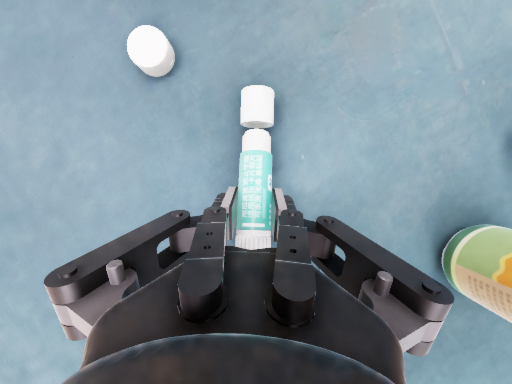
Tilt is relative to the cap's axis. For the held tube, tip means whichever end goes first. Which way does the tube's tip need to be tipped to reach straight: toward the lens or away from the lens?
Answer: Toward the lens, by 15°.
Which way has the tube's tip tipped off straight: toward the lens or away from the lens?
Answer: Away from the lens, by 15°.
